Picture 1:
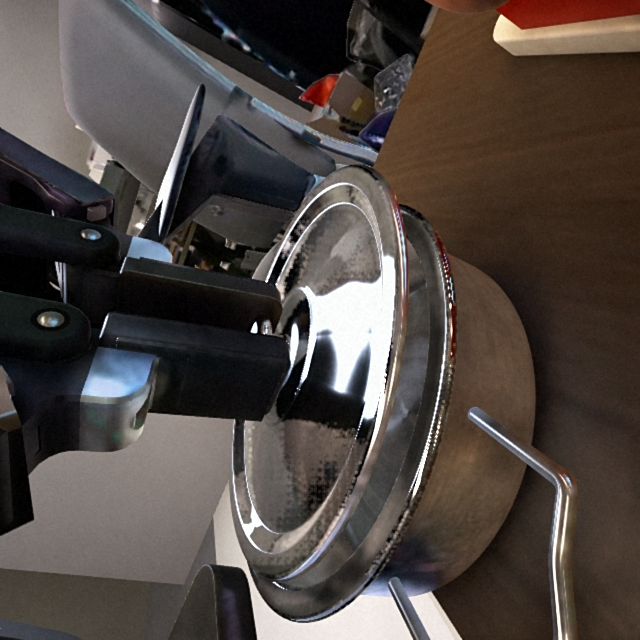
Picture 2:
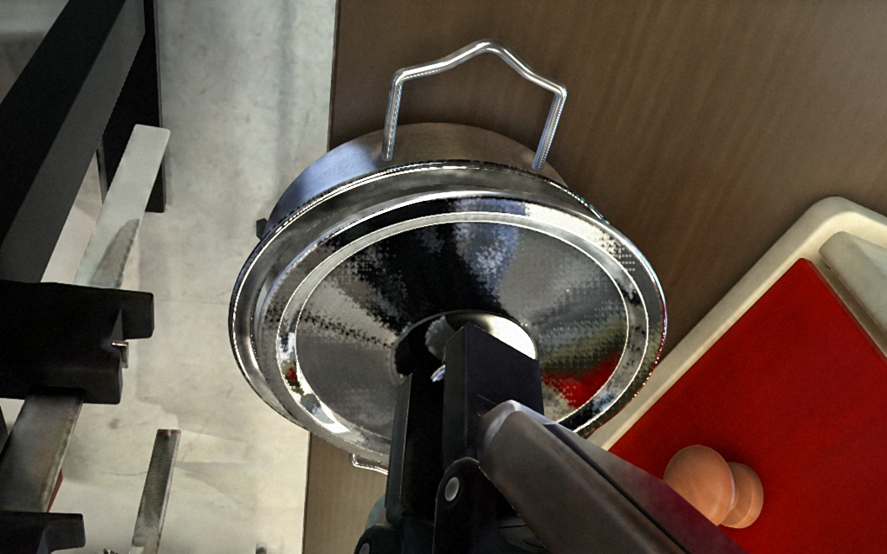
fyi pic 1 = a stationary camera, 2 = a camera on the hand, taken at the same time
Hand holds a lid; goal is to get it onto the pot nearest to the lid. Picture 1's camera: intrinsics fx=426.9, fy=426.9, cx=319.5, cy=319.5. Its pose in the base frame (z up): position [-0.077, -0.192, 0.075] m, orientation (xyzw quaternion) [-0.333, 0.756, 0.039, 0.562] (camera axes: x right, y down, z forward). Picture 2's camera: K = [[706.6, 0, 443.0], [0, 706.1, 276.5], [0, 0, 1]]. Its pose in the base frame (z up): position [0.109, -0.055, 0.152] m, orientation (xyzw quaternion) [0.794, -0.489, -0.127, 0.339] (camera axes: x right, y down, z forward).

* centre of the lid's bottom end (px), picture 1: [296, 357]
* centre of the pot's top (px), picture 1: [312, 385]
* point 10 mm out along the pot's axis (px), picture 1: [277, 375]
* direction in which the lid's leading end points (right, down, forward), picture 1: [0.90, 0.24, 0.37]
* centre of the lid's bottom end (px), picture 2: [462, 350]
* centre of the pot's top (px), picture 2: [436, 334]
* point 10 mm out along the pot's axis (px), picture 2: [441, 364]
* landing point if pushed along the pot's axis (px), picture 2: [458, 331]
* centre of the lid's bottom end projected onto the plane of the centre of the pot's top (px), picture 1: [318, 364]
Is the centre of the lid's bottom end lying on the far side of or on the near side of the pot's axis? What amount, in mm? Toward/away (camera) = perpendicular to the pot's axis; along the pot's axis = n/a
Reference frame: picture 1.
near side, 0.1 mm
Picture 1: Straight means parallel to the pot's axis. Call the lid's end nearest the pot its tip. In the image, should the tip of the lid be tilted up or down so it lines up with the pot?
down
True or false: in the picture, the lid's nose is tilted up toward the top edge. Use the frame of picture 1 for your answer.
True
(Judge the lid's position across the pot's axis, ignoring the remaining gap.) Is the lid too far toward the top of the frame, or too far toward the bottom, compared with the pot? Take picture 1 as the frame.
Too far toward the top
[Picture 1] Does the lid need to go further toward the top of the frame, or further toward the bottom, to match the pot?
Further toward the bottom
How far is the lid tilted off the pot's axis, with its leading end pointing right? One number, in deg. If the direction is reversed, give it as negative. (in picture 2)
+5
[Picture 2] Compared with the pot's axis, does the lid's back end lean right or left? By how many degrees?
left, 5°
